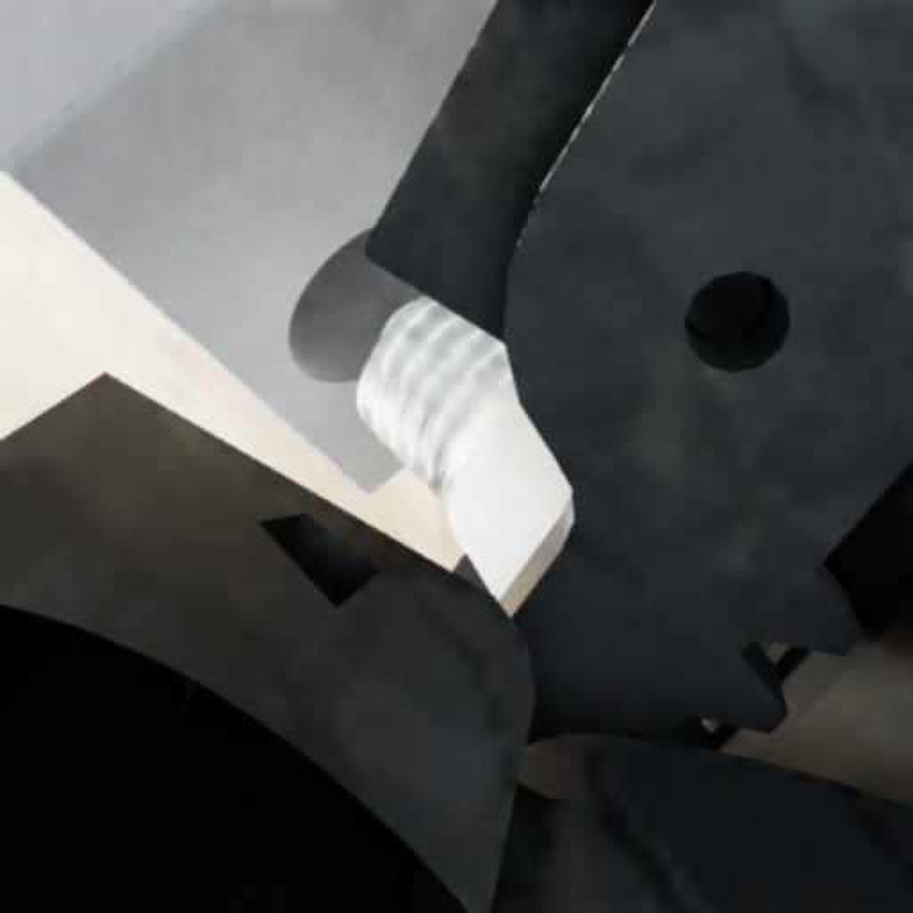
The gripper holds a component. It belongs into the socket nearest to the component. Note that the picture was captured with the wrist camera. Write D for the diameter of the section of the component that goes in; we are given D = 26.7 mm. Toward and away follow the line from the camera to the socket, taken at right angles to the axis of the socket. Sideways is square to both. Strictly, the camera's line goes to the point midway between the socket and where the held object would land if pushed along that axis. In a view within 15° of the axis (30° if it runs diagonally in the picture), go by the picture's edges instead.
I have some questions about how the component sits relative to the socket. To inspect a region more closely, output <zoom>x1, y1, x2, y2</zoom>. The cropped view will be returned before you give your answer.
<zoom>240, 100, 660, 520</zoom>
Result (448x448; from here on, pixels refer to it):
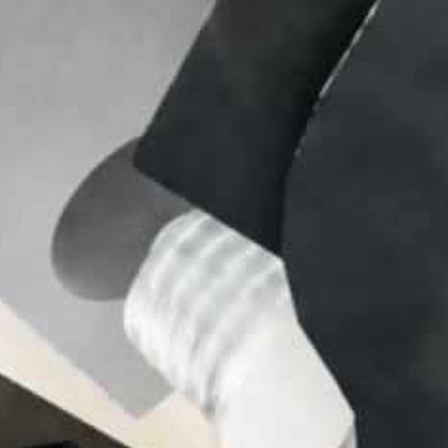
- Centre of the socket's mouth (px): (151, 216)
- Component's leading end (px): (170, 237)
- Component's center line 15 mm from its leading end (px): (247, 306)
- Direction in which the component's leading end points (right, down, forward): [-0.65, -0.63, 0.43]
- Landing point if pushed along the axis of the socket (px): (166, 232)
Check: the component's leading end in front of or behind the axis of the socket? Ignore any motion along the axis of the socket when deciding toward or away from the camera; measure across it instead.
Behind
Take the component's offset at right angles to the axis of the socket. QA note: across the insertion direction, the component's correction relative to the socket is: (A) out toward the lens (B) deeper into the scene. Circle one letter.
A
